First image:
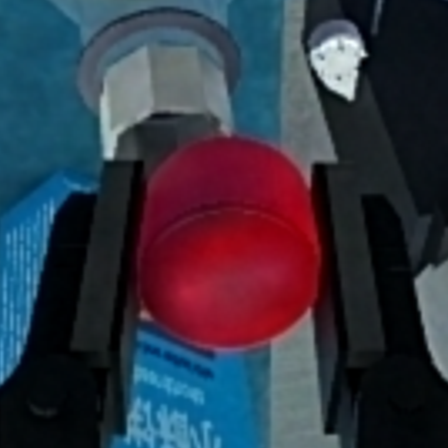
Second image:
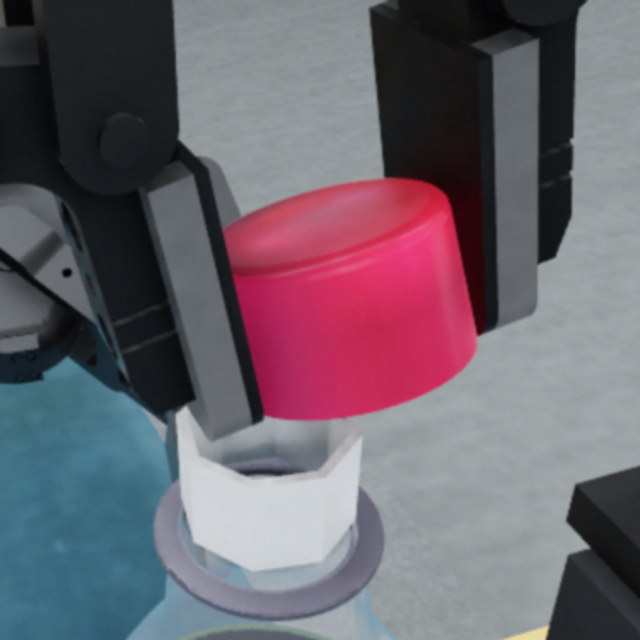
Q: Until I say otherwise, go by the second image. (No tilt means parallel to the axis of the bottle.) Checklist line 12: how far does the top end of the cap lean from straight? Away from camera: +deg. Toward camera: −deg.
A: 13°

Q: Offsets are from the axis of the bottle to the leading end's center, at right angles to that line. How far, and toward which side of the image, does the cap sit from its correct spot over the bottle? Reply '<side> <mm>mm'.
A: right 10.1mm

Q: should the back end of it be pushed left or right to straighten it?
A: right
